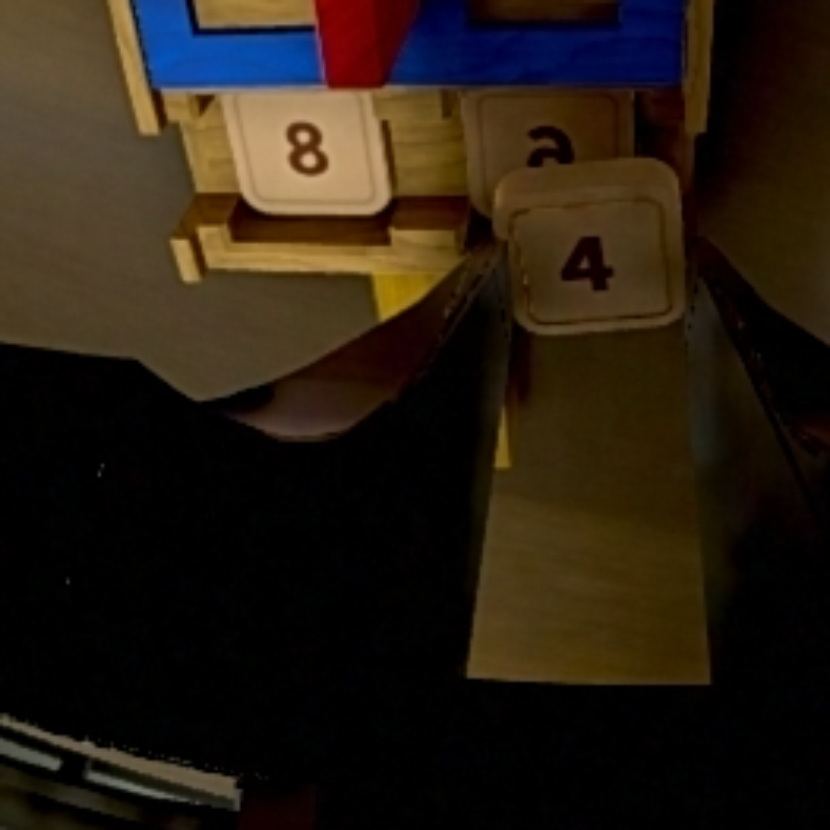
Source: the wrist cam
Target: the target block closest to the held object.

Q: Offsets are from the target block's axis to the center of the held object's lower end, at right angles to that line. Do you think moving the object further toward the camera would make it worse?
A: No
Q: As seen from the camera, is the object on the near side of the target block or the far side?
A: far
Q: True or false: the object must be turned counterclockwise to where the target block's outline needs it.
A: False
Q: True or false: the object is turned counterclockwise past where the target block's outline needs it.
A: True
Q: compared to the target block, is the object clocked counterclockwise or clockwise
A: counterclockwise
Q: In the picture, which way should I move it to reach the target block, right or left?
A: left
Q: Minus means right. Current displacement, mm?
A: -7.9 mm
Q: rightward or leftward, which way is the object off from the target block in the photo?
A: rightward
